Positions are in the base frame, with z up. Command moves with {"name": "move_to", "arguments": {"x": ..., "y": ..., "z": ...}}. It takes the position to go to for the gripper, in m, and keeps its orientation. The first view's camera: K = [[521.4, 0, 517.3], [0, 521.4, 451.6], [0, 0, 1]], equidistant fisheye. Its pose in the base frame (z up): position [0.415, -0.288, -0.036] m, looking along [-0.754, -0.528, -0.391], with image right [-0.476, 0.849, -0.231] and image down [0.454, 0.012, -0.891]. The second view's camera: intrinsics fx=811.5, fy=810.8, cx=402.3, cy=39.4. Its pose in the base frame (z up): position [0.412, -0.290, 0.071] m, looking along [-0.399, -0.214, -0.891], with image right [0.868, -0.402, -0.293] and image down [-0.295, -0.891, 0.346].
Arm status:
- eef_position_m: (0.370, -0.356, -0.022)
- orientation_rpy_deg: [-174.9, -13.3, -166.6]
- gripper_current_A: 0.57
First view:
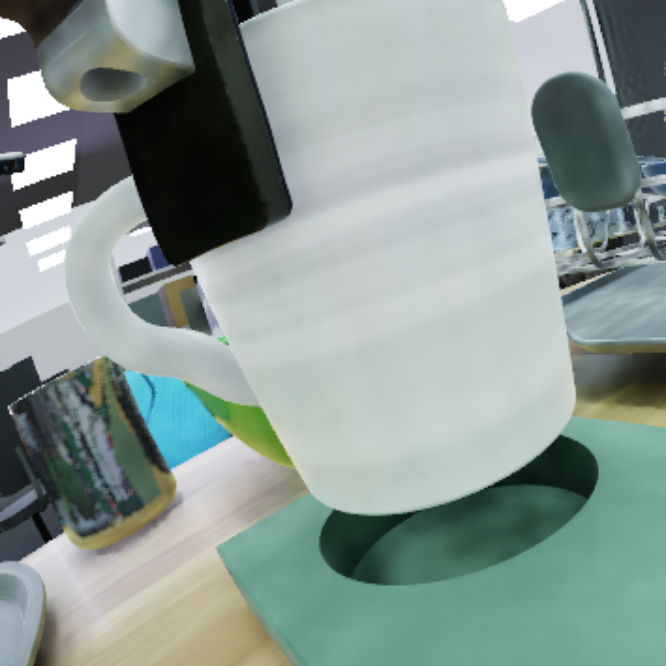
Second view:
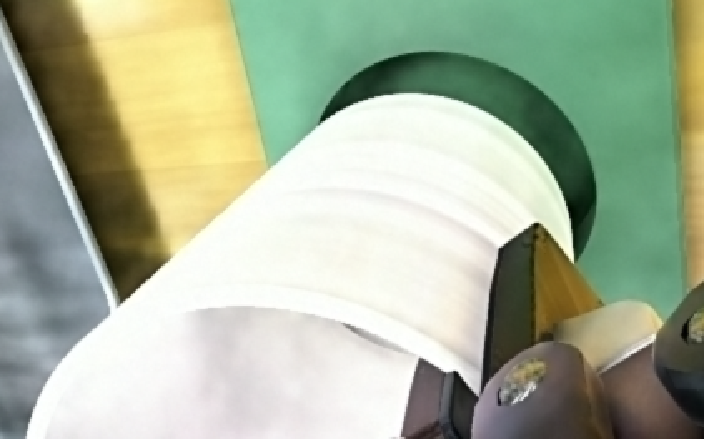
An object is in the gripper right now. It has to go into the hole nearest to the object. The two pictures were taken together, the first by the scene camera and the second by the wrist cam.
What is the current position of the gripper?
(0.370, -0.356, -0.022)
